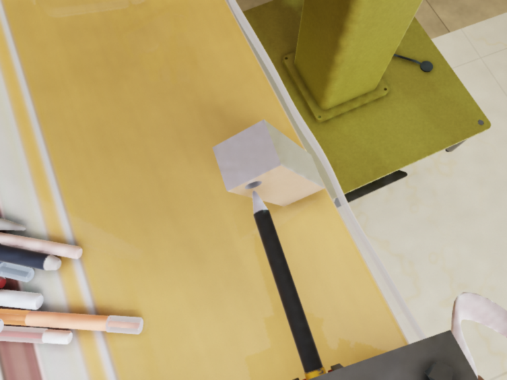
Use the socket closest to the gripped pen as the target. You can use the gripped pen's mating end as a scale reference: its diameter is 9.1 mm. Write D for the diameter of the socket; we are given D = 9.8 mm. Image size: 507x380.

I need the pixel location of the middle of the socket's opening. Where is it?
(253, 185)
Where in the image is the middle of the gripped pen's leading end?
(253, 190)
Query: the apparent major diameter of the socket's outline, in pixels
18 px
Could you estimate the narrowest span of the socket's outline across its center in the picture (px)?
5 px
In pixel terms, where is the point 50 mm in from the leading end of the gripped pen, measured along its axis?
(283, 277)
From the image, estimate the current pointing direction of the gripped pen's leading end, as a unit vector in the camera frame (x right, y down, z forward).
[-0.30, -0.89, 0.35]
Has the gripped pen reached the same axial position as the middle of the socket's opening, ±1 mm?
yes
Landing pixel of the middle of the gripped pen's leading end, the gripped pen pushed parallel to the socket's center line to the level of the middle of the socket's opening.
(253, 189)
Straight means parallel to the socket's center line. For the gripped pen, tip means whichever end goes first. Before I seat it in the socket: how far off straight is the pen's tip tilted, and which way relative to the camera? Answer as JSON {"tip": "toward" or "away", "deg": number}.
{"tip": "away", "deg": 4.1}
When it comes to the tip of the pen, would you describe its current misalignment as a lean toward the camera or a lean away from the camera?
Away
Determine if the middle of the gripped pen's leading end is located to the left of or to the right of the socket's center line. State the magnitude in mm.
left, 0.9 mm
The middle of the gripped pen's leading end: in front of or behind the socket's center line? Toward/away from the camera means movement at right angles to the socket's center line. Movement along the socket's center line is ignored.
behind
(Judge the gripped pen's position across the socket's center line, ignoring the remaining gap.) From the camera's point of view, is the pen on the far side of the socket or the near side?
The far side
